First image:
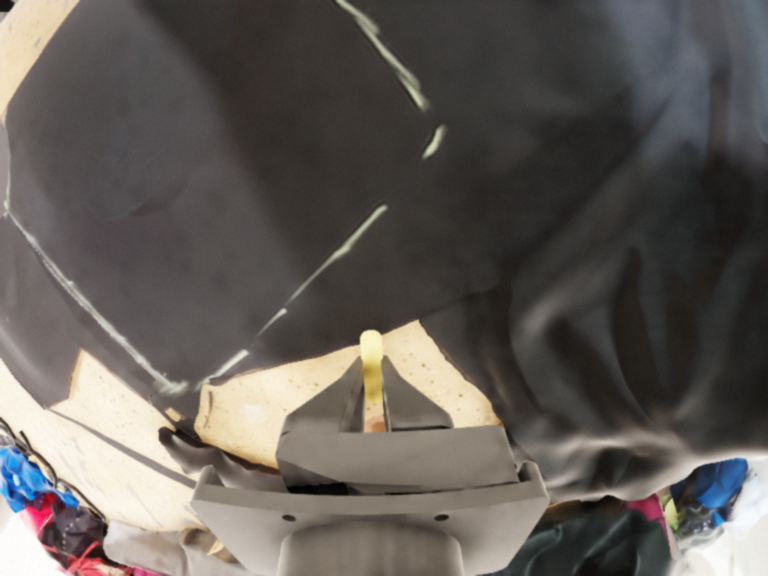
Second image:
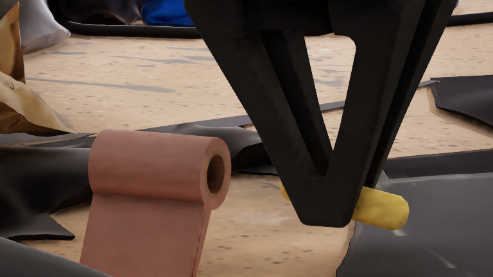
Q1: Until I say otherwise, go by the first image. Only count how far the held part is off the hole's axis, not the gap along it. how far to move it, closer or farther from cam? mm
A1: closer, 2 mm
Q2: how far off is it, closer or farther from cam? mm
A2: farther, 2 mm
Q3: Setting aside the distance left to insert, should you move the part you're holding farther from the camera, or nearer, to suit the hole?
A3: Nearer
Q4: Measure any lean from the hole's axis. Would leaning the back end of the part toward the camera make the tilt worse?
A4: No
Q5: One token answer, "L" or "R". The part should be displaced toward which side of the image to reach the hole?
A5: R
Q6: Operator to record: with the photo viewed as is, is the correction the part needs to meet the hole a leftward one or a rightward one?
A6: Rightward
